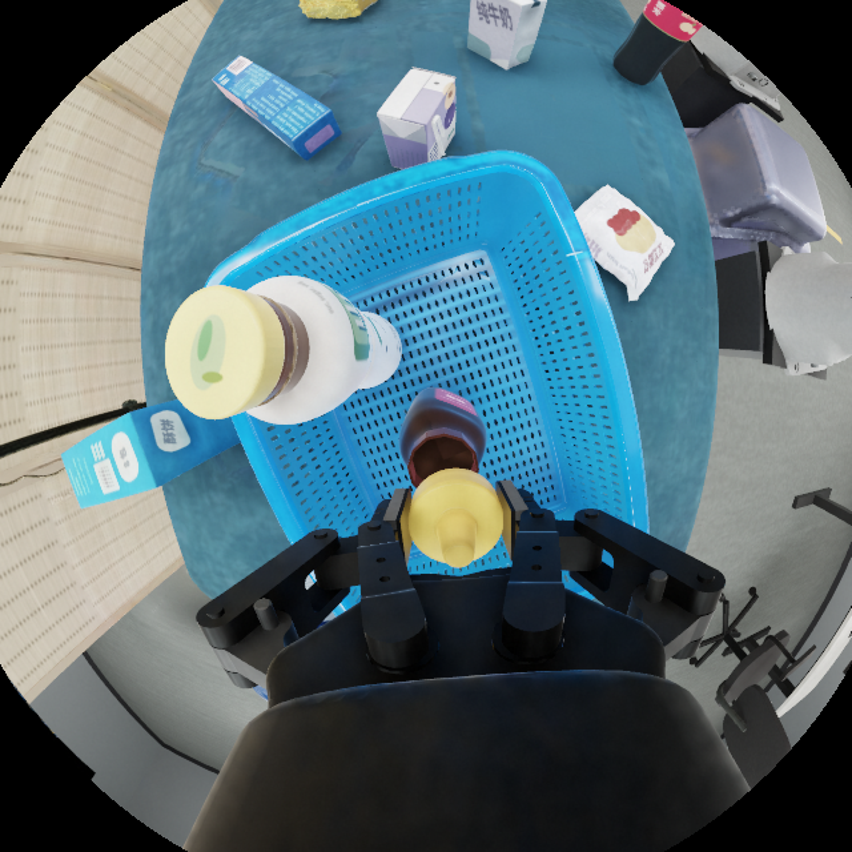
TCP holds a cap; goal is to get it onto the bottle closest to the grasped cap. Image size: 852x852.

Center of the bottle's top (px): x=443, y=468
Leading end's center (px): x=455, y=509
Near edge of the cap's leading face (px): x=452, y=468
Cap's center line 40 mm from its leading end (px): x=458, y=557
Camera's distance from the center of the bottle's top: 16.5 cm
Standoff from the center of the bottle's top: 14.1 mm
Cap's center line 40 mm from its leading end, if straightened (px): x=459, y=558
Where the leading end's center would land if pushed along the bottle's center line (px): x=453, y=496

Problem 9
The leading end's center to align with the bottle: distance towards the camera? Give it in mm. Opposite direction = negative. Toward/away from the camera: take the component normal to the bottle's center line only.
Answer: +15.5

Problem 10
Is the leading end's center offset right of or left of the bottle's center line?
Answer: Right
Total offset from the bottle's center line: 16.1 mm
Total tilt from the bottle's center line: 1°
